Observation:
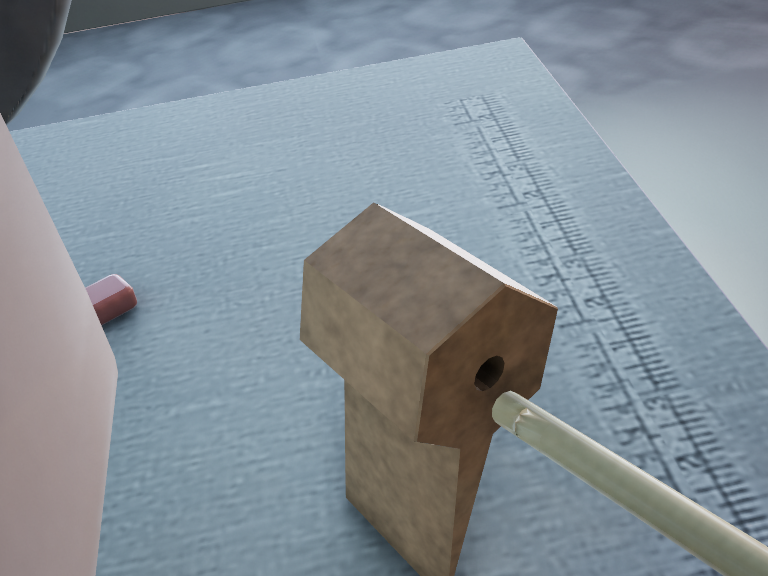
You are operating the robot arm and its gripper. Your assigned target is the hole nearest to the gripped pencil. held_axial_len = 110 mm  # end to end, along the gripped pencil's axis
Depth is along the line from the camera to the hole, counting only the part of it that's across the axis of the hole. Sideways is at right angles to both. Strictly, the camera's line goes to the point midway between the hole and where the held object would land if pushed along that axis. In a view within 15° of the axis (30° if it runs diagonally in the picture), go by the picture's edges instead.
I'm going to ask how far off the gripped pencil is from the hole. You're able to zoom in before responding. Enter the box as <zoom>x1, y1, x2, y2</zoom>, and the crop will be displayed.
<zoom>430, 320, 650, 540</zoom>
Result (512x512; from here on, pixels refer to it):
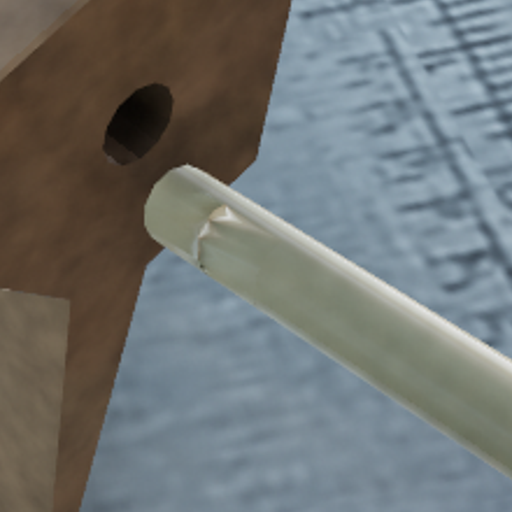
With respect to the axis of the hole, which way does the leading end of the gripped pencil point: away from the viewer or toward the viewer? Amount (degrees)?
Away, 10°
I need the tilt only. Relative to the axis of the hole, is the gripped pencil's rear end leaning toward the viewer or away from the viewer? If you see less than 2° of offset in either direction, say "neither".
Toward
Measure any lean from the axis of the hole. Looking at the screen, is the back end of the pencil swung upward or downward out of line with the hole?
upward
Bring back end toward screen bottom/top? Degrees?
Toward screen bottom, 4°
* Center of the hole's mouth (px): [138, 124]
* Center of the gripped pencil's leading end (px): [176, 203]
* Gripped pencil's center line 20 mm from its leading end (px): [333, 304]
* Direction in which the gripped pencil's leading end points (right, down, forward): [-0.54, -0.31, 0.79]
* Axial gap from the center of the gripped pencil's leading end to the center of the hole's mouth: 8.5 mm
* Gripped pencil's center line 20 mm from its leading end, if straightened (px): [343, 330]
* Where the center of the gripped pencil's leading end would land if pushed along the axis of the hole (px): [112, 155]
